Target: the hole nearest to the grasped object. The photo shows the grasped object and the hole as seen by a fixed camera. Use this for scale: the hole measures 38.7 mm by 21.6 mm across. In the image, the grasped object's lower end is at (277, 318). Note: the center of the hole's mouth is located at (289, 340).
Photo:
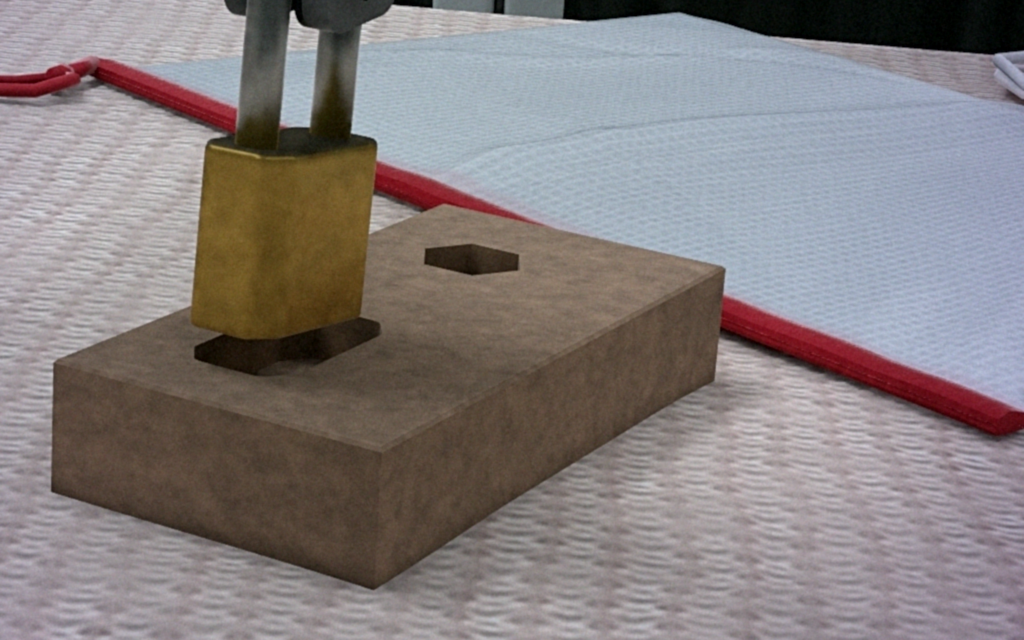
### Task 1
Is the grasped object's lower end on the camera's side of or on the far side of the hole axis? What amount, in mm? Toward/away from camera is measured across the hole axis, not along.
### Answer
4.0 mm to the camera's side
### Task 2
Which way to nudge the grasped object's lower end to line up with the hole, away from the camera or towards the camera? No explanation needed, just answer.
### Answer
Away
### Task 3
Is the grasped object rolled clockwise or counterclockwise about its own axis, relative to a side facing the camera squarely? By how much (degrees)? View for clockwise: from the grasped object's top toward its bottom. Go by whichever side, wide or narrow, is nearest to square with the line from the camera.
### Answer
34 deg clockwise
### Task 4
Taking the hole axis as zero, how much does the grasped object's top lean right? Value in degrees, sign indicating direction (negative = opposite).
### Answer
3
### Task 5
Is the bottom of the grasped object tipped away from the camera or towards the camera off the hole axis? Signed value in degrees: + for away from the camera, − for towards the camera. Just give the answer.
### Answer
-5
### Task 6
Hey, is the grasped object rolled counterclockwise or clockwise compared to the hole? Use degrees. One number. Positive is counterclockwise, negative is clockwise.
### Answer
-1
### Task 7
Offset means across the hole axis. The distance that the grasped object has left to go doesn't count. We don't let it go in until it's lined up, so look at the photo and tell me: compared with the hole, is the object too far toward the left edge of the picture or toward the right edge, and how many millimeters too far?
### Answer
Toward the left edge, 2.3 mm
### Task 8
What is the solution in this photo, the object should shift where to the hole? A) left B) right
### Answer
B
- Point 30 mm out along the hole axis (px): (297, 175)
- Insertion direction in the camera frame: [-0.07, 0.95, 0.31]
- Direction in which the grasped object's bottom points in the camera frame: [-0.11, 0.97, 0.23]
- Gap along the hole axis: 5.2 mm
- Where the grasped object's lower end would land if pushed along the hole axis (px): (275, 347)
